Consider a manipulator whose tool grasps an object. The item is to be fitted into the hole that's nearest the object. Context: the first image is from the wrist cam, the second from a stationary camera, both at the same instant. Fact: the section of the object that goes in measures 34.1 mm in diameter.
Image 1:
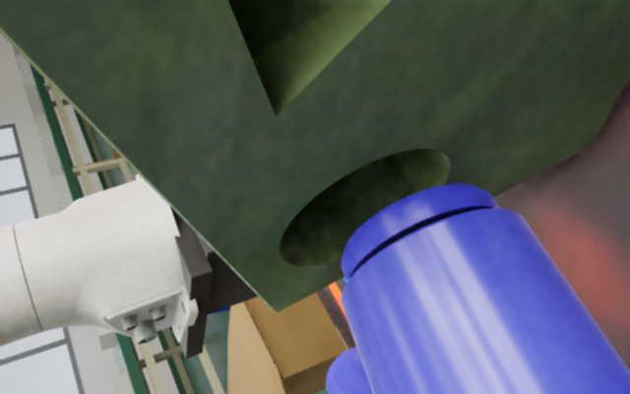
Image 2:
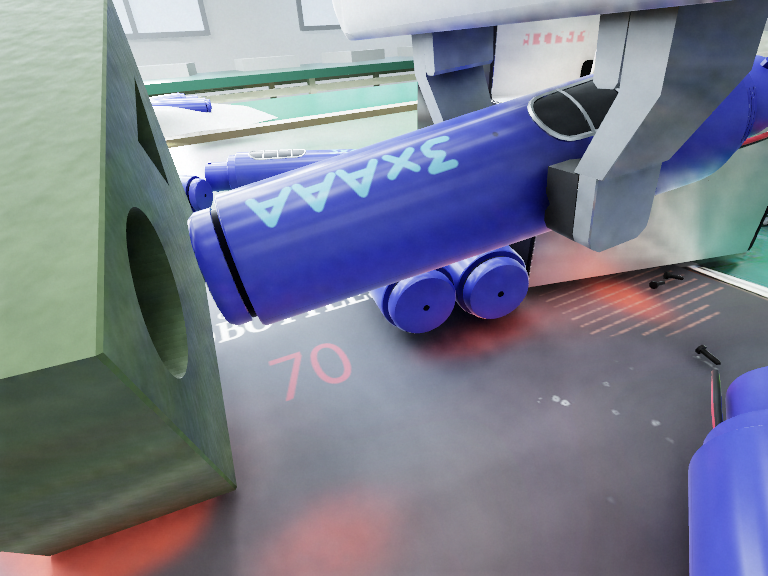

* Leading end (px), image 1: (411, 225)
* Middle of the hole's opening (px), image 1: (366, 213)
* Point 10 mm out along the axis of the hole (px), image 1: (393, 257)
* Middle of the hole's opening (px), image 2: (161, 293)
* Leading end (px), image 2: (207, 273)
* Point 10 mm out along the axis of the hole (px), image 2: (212, 282)
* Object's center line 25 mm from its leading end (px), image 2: (310, 239)
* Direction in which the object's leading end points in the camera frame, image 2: [-0.91, 0.34, -0.23]
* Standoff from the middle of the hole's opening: 8.7 mm
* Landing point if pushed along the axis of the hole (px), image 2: (166, 282)
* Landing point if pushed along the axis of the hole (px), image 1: (386, 186)
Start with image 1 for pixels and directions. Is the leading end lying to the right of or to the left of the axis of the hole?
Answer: Right
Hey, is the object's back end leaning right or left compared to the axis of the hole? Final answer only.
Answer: Left
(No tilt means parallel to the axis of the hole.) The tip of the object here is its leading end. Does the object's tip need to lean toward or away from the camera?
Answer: It needs to lean toward the camera.
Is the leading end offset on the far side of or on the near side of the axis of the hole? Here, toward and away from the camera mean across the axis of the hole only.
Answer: Near side
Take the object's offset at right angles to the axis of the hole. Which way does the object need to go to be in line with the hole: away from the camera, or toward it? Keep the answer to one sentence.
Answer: It needs to go away from the camera.
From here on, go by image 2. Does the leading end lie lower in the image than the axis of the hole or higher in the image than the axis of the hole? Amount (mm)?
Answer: 2.2 mm higher
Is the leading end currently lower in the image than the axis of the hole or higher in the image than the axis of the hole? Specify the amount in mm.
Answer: 2.2 mm higher
